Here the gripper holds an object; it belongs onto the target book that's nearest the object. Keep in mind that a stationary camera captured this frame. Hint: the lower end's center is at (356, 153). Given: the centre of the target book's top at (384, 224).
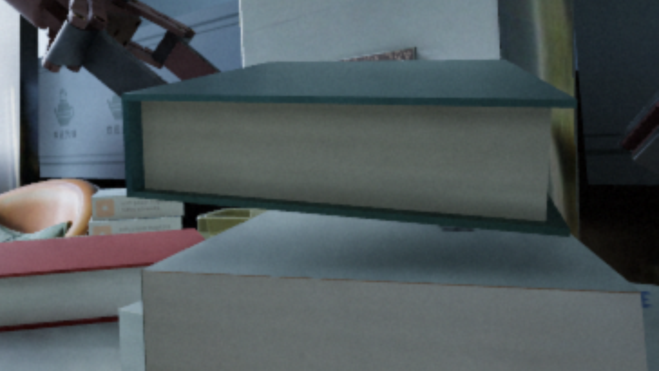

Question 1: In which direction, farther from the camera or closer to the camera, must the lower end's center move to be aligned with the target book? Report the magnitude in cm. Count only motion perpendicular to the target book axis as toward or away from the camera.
Unclear from this view: somewhere between 1.1 cm closer and 1.4 cm farther. I'd look again from closer, or from another side.
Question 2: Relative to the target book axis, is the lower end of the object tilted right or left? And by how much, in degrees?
4° left
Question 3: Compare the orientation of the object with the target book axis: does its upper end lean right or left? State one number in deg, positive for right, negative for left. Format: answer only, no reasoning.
4
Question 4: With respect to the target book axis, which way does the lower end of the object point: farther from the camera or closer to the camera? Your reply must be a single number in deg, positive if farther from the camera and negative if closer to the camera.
10
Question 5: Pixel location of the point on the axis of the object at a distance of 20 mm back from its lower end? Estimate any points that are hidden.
(357, 115)
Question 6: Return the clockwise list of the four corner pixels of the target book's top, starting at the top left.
(139, 270), (290, 200), (528, 198), (643, 291)
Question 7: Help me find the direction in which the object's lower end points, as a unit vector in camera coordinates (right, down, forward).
[0.03, 0.99, 0.14]
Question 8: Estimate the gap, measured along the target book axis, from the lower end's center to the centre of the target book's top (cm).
3.7
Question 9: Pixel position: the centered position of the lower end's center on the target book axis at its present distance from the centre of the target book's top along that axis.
(379, 152)
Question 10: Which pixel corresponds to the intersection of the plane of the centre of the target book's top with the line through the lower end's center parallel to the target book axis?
(361, 224)
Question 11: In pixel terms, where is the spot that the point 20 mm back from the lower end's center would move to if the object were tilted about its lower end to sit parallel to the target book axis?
(354, 114)
